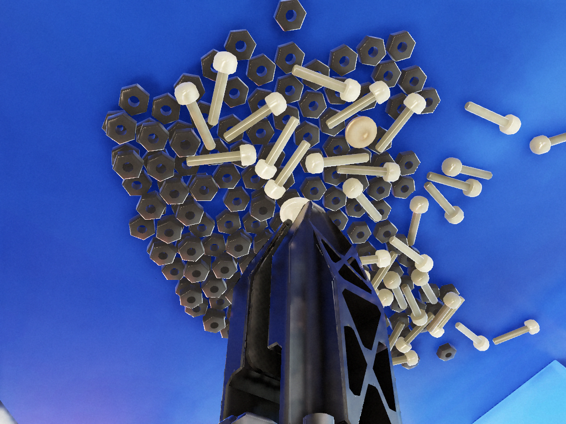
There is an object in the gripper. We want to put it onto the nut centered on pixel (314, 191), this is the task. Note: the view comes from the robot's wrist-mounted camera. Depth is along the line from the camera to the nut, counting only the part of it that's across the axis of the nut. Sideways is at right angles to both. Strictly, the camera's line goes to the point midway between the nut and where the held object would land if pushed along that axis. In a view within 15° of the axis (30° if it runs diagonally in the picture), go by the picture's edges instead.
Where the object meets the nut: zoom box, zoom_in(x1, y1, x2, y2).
zoom_in(230, 170, 330, 270)
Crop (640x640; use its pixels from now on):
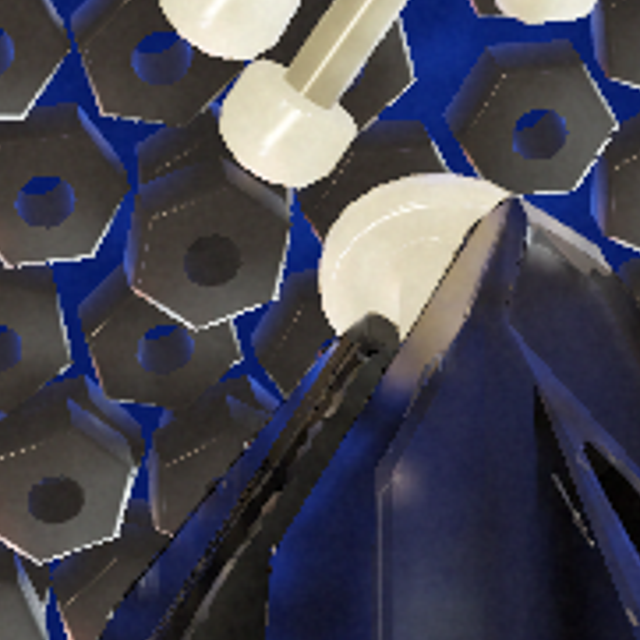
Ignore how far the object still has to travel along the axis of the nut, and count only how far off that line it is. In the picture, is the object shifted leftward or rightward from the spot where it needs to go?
It's shifted leftward.
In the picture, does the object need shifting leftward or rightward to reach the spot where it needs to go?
It needs shifting rightward.
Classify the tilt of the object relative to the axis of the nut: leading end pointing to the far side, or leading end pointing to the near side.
Near side
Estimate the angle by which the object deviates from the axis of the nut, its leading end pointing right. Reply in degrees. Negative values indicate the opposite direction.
16
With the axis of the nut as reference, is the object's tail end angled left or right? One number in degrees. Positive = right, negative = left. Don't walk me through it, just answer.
-16
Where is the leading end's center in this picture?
(439, 267)
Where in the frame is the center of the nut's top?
(539, 134)
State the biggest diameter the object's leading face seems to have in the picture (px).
235
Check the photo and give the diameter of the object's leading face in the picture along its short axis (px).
180
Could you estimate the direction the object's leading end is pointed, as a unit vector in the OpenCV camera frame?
[0.04, -0.64, 0.77]
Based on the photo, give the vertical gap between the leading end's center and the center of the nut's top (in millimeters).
7.2
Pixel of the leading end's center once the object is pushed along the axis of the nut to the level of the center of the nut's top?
(408, 198)
